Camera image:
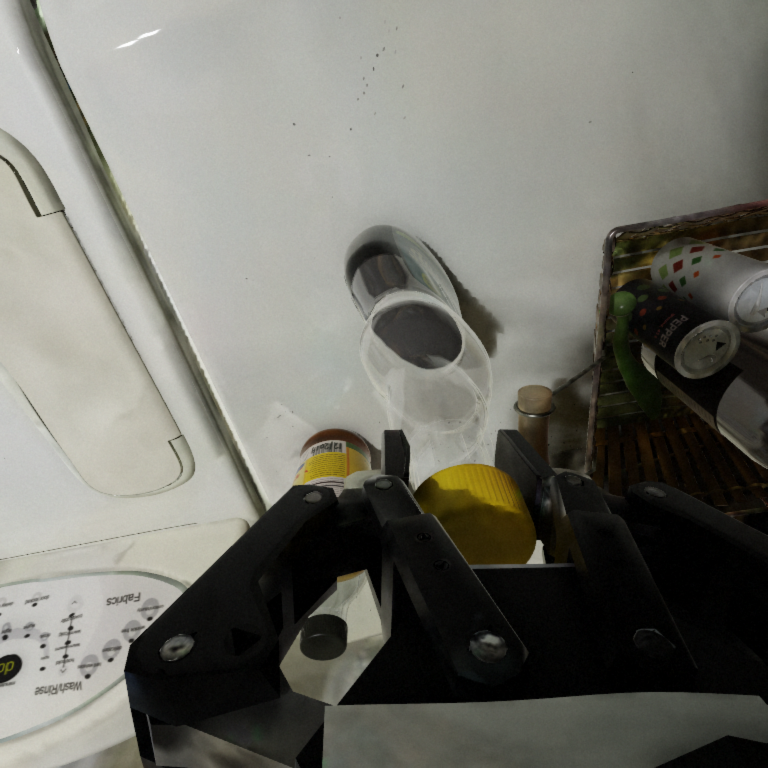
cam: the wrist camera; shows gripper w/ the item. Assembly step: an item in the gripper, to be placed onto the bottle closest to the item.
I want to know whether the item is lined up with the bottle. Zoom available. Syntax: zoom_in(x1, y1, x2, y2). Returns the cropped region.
zoom_in(370, 390, 580, 600)
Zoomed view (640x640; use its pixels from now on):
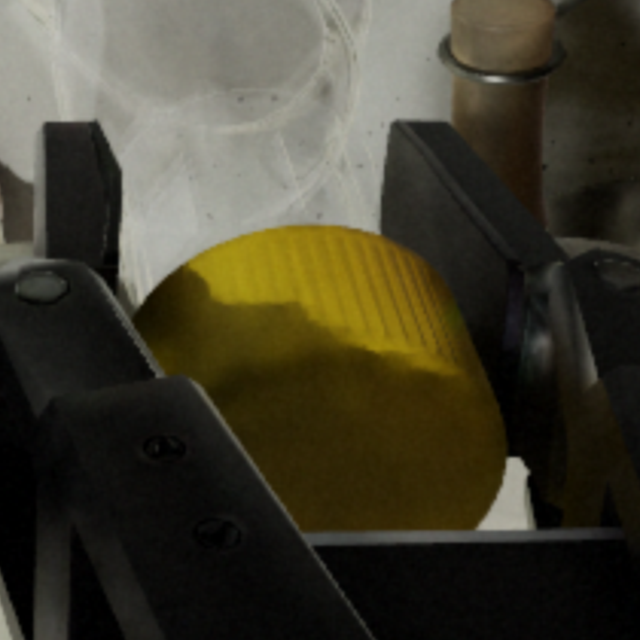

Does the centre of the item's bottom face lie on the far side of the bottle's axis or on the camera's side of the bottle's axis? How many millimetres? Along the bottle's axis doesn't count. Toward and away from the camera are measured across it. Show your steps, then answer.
Leading end at (289, 356), bottle at (268, 311)
Gap along the axis ≈ 11.2 mm
Pushed straight on, it lands at (267, 280)
Its miss has a component of 30.3 px towards the camera
Scale that way ≈ 6.74 px/mm
Offset = 30.3 / 6.74 = 4.5 mm
Final answer: Camera's side, 4.5 mm

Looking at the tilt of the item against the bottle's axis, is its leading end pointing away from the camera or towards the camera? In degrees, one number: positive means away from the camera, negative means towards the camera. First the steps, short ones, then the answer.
If it were straight, the item would be seen about 47° from end-on
It's seen about 46° from end-on
Its rear end leans 47 - 46 = 1° towards the camera, so its leading end points away from the camera
Final answer: 1

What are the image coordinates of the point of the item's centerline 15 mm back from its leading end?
(322, 475)

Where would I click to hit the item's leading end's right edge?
(459, 315)

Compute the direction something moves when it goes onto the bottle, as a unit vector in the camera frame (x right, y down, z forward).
[-0.05, -0.51, 0.86]

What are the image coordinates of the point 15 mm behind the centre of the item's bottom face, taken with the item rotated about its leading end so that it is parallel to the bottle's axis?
(323, 477)
